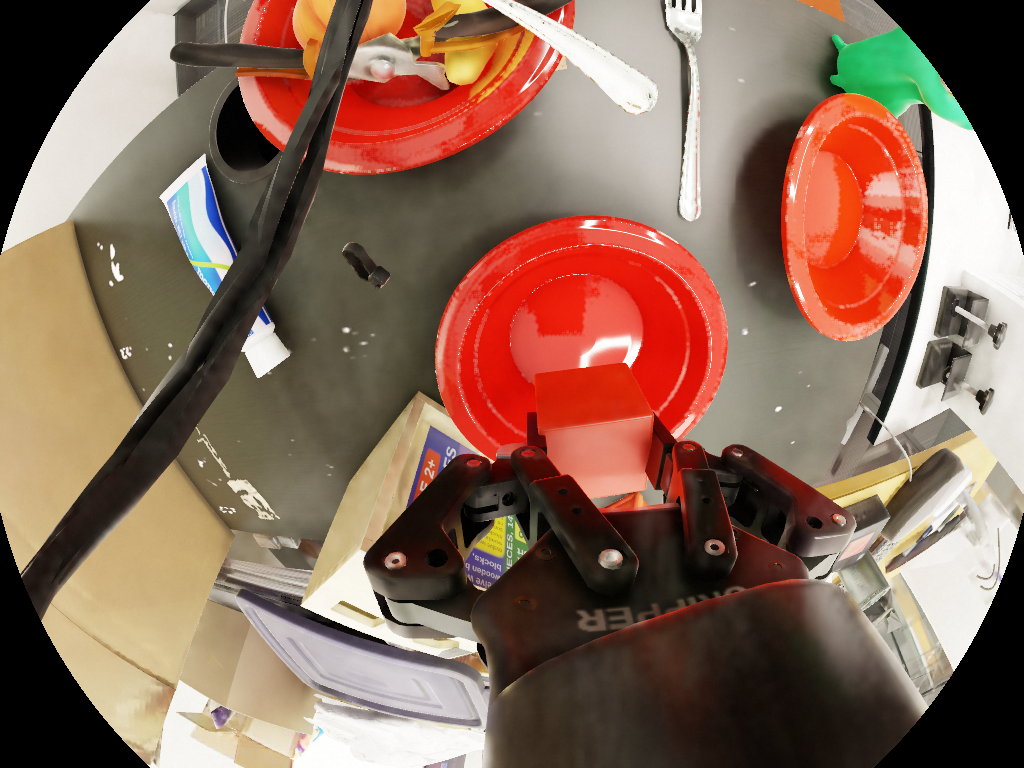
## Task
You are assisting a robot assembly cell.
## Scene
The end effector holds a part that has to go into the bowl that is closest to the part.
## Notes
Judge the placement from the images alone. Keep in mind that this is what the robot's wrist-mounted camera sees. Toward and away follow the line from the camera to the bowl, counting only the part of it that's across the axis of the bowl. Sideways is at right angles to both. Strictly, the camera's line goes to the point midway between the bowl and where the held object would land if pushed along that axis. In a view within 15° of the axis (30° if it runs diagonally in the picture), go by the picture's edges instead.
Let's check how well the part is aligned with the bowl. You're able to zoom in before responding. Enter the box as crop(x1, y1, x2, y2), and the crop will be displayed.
crop(230, 0, 790, 560)
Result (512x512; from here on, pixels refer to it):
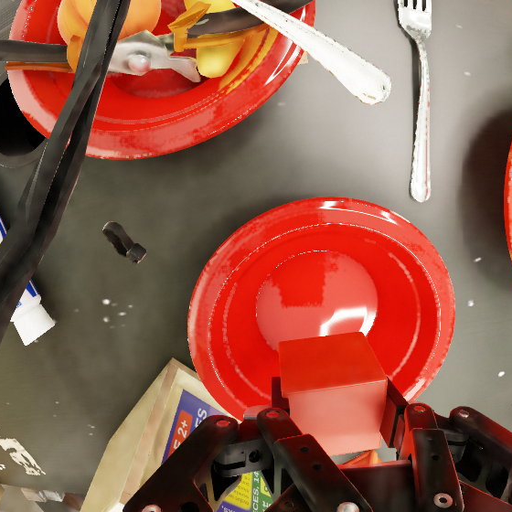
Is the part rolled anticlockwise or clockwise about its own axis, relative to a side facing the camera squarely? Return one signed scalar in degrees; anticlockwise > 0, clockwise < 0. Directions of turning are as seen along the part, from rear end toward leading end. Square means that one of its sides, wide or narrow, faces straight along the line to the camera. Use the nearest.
-9
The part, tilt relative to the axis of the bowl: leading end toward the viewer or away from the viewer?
Away
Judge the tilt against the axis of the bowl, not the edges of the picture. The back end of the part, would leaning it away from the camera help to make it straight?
Yes
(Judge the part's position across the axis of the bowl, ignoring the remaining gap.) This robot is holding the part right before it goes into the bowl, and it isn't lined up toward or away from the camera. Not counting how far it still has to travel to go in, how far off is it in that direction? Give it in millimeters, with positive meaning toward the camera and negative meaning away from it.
-1.4 mm
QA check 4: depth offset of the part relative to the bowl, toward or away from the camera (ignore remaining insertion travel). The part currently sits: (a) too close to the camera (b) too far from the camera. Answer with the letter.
b
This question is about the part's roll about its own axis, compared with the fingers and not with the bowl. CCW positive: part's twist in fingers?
+8°
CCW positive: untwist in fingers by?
-8°
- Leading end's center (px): [322, 369]
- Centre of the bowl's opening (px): [329, 345]
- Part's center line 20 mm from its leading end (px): [328, 391]
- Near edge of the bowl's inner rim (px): [294, 231]
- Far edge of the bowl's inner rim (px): [351, 424]
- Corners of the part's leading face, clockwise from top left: [277, 340], [362, 329], [361, 395], [286, 405]
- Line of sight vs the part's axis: 35°
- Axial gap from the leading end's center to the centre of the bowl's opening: 20.3 mm
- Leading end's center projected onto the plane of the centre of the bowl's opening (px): [317, 350]
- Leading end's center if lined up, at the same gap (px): [335, 363]
